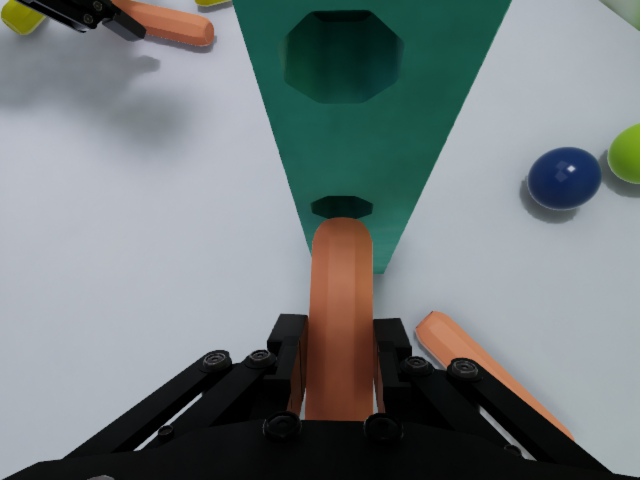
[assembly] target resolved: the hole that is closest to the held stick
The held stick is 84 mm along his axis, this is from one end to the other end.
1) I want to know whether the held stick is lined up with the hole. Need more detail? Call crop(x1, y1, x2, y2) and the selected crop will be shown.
crop(150, 100, 510, 460)
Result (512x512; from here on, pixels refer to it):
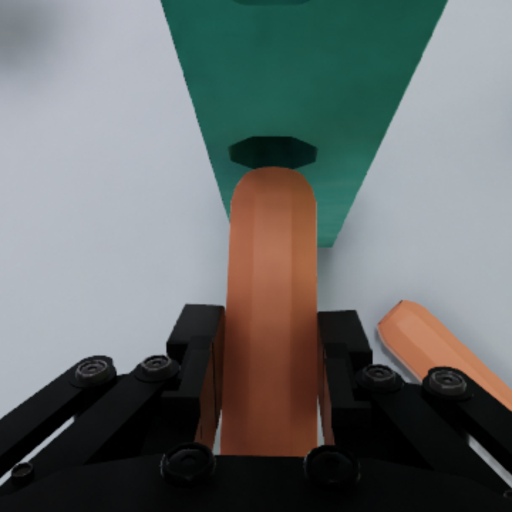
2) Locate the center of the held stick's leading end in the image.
[273, 176]
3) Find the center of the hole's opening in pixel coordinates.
[272, 154]
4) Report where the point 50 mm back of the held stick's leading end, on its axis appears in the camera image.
[269, 411]
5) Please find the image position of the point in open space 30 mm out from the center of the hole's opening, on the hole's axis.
[269, 287]
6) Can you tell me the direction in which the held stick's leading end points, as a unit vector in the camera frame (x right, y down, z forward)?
[0.04, -0.95, 0.30]
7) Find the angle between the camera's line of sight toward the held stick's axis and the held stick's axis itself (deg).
70°
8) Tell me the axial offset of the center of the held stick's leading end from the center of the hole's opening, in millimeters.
4.4 mm
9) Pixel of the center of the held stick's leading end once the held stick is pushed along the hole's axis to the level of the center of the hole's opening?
[274, 159]
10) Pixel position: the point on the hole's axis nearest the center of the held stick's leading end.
[272, 172]
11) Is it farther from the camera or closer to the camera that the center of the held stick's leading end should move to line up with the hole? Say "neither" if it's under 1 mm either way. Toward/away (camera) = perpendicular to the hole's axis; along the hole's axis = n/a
Closer
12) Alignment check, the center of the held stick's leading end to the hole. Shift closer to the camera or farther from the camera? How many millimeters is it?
Closer, 2.7 mm
